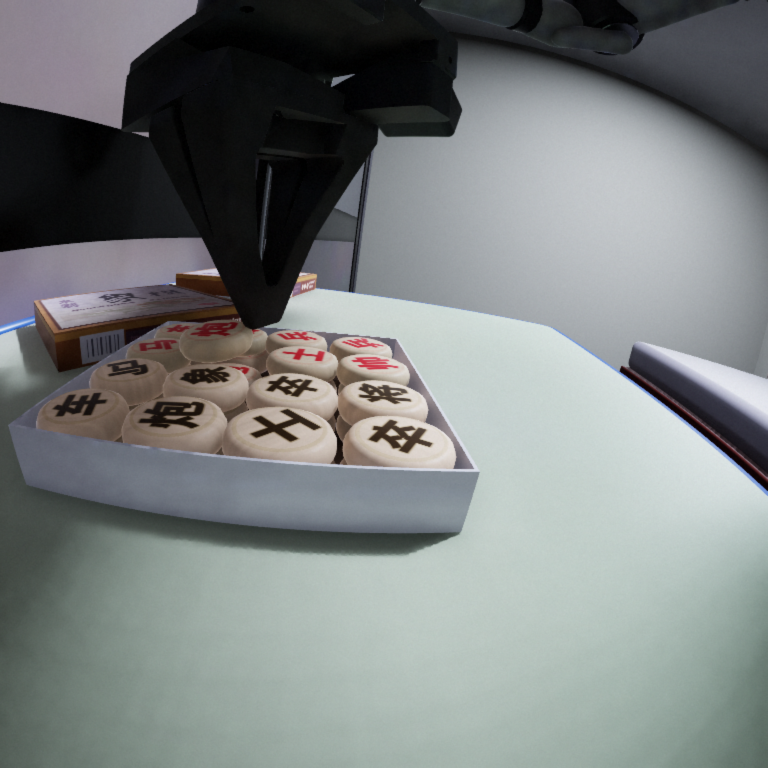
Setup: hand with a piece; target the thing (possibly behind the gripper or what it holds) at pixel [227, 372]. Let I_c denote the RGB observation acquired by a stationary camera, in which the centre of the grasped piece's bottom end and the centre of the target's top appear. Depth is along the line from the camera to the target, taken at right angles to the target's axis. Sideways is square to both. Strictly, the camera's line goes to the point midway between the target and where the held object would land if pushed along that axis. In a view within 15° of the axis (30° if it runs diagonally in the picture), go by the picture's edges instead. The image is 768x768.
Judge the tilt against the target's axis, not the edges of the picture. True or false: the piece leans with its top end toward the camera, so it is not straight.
True

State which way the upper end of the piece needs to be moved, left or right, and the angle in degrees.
Right, 7 degrees

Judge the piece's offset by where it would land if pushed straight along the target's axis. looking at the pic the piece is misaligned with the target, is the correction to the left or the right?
to the right

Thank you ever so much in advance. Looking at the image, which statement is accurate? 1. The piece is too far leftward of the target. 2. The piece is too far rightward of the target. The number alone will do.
1

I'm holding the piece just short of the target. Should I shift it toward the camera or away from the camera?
I should shift it away from the camera.

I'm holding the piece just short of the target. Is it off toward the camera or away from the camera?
It's off toward the camera.
